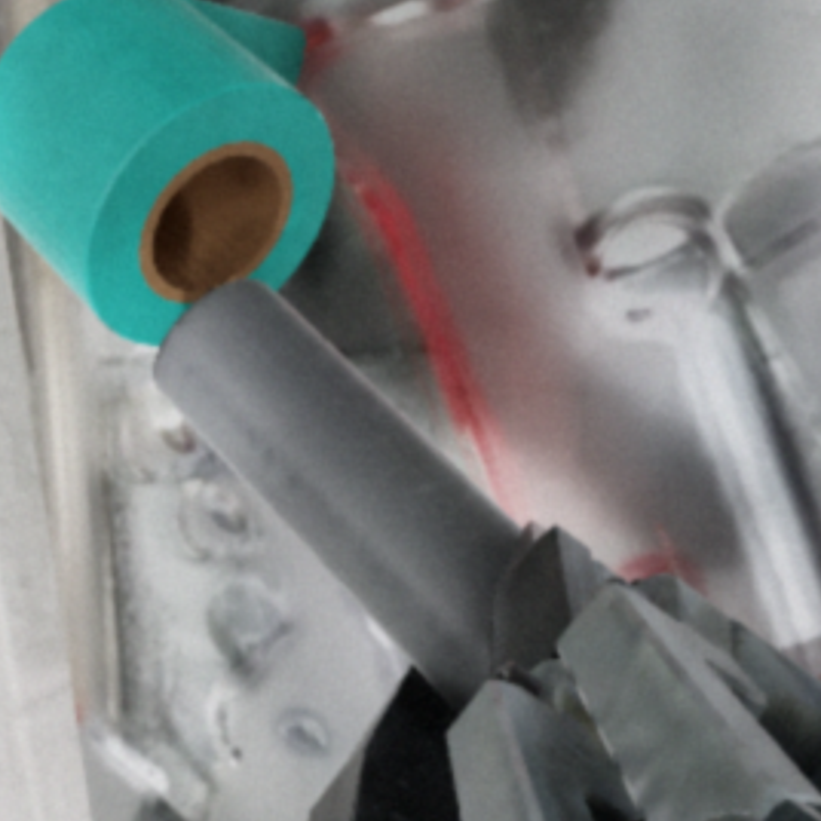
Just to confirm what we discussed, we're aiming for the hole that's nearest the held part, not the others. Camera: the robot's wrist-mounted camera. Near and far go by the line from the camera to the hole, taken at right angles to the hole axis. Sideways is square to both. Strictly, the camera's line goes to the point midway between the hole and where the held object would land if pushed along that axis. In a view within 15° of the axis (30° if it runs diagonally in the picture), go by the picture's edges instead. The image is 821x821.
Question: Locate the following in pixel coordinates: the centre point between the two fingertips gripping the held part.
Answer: (493, 597)
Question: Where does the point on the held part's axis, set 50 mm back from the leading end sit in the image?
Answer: (428, 556)
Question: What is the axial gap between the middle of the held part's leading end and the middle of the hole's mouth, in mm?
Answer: 13 mm
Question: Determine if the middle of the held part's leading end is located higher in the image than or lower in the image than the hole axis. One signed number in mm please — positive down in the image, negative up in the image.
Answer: 14
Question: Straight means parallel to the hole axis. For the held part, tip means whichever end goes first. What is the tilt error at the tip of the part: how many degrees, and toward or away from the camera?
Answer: 4° toward the camera
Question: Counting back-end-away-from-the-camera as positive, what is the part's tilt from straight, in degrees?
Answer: 4 degrees
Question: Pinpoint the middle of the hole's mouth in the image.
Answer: (218, 225)
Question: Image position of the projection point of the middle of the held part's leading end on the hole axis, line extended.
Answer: (267, 271)
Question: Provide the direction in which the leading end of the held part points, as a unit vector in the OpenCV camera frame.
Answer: [-0.66, -0.66, 0.37]
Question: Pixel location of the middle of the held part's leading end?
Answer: (216, 341)
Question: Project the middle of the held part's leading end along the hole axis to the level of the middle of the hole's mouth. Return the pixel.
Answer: (170, 294)
